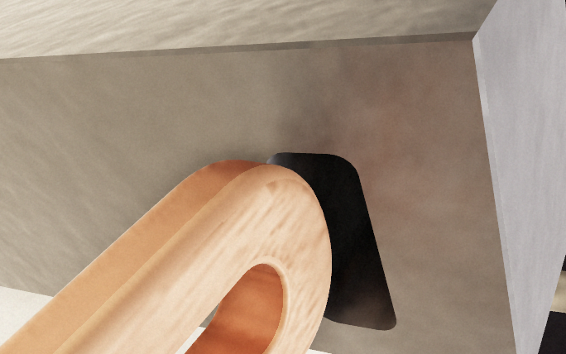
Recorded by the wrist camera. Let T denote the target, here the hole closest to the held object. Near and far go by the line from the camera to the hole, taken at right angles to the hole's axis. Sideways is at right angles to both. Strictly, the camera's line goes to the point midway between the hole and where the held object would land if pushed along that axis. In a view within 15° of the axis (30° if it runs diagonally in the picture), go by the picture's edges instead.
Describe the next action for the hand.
Tilt the held object's tail end 4° to the right and 4° toward the viewer, pivoting on its leading end. Shift the held object 0.56 cm to the right and 0.46 cm away from the viewer. Then guide it straight in.
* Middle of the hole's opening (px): (332, 246)
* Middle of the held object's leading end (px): (300, 210)
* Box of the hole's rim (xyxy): [267, 152, 395, 329]
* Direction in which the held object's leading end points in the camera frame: [0.52, -0.57, 0.64]
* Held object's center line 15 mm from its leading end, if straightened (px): (233, 300)
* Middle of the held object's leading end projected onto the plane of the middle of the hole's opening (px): (308, 199)
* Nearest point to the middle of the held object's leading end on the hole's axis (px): (324, 258)
